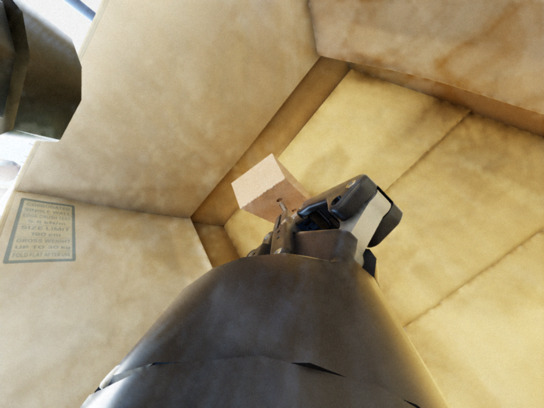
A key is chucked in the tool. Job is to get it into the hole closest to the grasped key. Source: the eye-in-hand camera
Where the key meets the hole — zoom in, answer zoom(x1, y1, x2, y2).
zoom(210, 150, 310, 250)
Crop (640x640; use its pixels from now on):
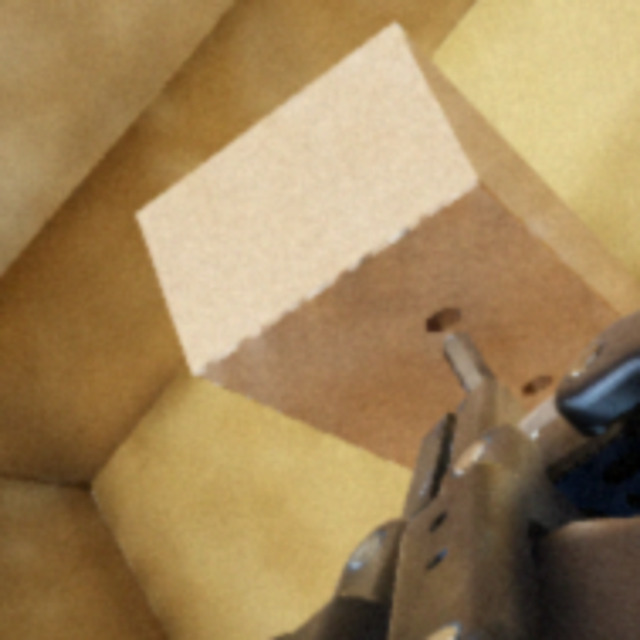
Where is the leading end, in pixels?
[454, 342]
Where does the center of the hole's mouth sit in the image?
[443, 320]
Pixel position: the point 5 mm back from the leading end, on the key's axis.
[467, 364]
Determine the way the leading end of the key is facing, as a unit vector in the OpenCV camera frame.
[-0.39, -0.70, 0.60]
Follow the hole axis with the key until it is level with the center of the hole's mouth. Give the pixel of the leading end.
[449, 331]
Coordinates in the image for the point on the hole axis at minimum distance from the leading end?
[448, 331]
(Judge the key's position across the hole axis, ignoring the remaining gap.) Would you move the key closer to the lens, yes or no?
Yes
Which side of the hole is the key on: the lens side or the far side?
the far side
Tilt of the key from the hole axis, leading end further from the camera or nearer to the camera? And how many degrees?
Can't tell exactly from this view: probably between 2° nearer and 26° further. A closer look or another angle would help.
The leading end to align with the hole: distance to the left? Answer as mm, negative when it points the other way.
0.1
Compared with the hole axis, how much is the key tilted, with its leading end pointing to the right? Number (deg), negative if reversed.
-5
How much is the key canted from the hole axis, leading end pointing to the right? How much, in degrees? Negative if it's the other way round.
-5
